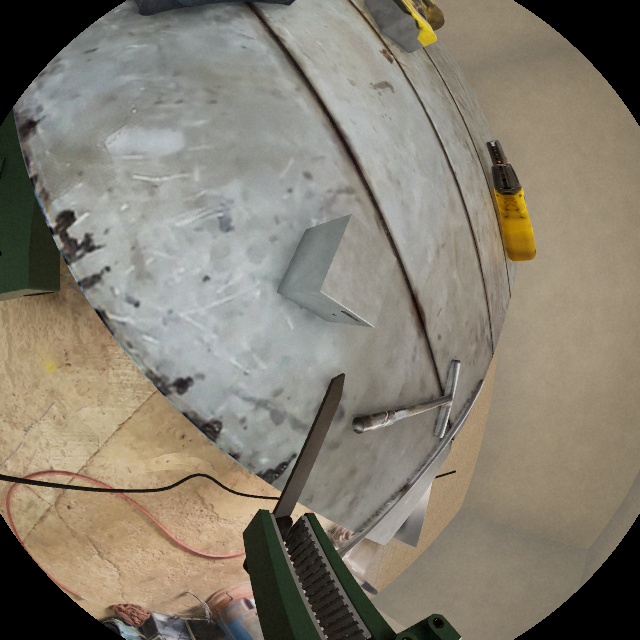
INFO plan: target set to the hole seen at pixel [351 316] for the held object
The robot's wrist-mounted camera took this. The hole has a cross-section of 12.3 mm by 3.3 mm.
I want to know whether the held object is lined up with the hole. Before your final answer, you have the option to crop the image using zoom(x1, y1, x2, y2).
zoom(240, 300, 420, 480)
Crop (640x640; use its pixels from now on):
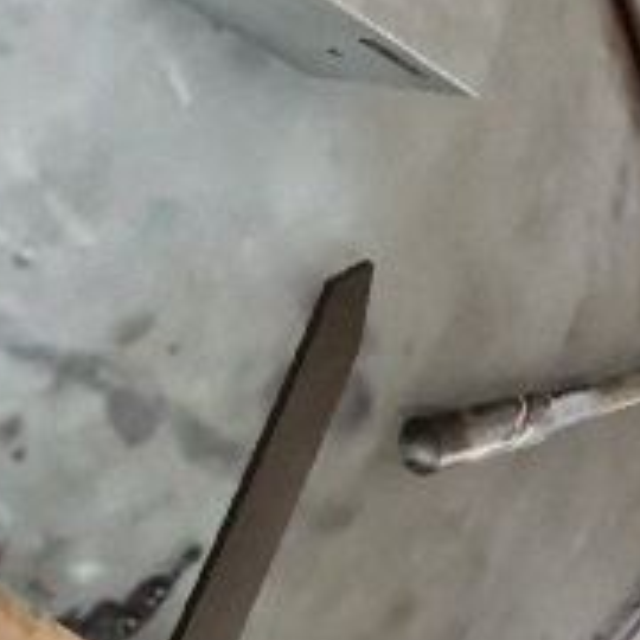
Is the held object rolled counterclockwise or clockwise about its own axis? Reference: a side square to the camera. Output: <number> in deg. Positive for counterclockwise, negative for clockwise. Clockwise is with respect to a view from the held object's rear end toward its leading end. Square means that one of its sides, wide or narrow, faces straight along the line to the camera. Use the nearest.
34
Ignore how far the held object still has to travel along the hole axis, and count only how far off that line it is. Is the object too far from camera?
No
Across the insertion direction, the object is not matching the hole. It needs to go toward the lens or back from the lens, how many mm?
Back from the lens, 8 mm.
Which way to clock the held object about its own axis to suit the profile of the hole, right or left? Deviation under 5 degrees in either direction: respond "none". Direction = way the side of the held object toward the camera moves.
Left
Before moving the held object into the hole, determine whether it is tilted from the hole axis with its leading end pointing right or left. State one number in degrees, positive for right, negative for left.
1
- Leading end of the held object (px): [366, 259]
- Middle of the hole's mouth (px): [395, 58]
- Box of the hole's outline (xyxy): [357, 39, 431, 77]
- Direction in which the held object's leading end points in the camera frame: [0.37, -0.91, 0.18]
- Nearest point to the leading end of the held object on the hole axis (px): [324, 246]
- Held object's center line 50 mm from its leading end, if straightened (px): [219, 620]
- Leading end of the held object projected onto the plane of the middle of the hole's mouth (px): [440, 58]
